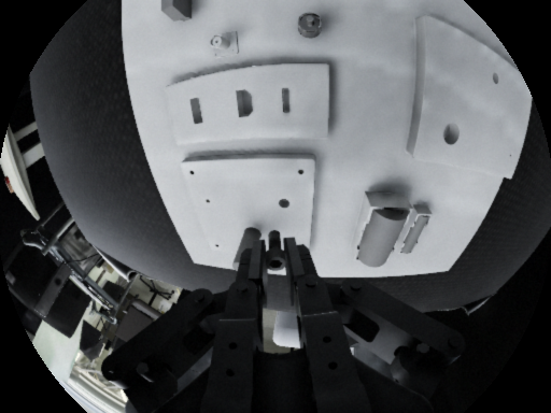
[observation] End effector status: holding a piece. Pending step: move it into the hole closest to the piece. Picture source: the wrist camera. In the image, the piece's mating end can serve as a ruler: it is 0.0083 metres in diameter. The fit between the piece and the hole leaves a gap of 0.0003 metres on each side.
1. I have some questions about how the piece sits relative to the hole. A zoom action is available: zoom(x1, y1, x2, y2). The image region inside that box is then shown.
zoom(250, 180, 360, 290)
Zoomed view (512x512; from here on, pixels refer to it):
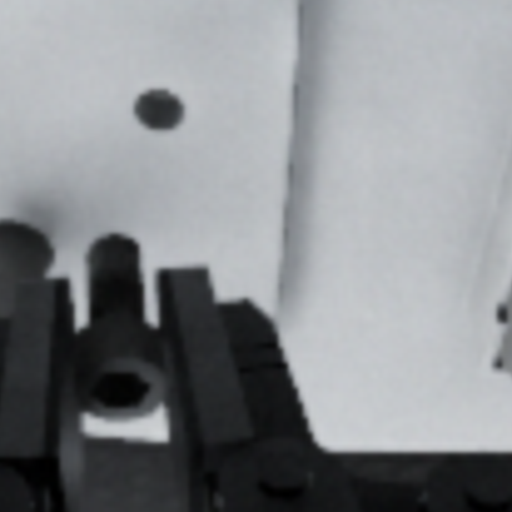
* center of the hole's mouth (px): (159, 110)
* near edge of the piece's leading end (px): (117, 232)
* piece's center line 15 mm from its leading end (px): (116, 320)
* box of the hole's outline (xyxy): [134, 90, 184, 130]
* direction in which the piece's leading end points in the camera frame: [-0.04, -0.51, 0.86]
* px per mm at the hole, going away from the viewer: 4.6
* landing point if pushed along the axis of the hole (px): (139, 129)
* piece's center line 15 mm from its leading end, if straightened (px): (97, 328)
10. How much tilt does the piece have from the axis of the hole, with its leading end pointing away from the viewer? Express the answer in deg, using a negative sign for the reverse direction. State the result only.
8
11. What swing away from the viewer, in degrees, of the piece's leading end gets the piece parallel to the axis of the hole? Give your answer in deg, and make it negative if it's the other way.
-8
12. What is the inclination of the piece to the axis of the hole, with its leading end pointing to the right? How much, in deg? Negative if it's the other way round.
-10
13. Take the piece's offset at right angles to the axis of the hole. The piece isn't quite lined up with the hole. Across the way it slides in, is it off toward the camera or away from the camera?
away
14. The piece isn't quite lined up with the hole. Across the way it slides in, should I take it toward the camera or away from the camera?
toward
